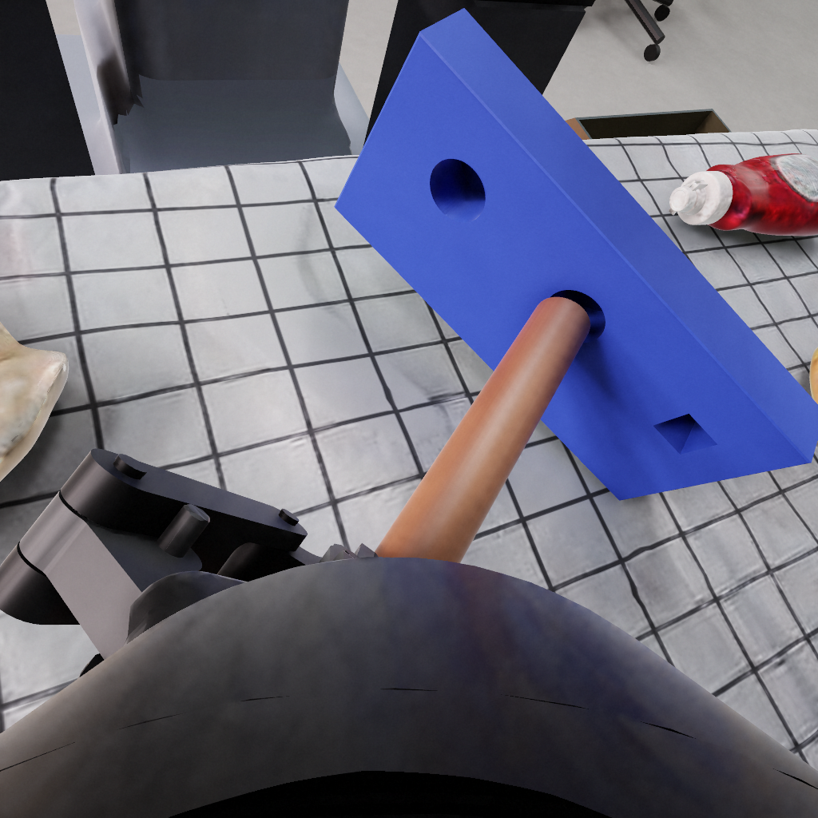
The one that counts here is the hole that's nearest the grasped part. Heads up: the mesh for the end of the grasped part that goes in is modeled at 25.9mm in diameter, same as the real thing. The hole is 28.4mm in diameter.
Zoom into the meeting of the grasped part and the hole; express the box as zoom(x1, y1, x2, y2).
zoom(430, 220, 690, 480)
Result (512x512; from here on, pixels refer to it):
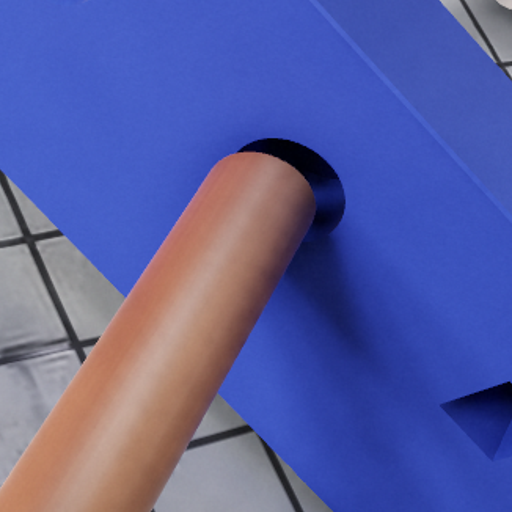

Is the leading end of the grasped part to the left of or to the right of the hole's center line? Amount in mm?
left, 3.6 mm

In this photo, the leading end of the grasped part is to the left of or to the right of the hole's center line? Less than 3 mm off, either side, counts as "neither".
left

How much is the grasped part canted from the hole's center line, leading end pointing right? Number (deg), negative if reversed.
-4

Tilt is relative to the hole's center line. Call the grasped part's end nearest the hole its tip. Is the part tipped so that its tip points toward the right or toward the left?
Its tip points toward the left.

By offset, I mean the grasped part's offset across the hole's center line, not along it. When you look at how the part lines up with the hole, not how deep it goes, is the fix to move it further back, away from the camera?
No

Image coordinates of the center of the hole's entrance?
[284, 191]

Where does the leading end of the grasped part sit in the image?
[261, 195]

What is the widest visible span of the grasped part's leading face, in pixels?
113 px

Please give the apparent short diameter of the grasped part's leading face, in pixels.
85 px

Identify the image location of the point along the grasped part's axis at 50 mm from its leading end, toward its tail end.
[172, 341]

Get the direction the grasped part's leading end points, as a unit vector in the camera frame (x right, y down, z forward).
[0.51, -0.69, 0.51]

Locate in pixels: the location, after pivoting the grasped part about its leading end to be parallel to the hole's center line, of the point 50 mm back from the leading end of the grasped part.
[158, 331]

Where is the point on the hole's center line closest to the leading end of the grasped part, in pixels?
[279, 197]

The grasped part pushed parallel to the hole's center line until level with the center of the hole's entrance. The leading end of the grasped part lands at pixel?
[266, 189]

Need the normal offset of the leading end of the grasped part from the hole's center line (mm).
4.4 mm
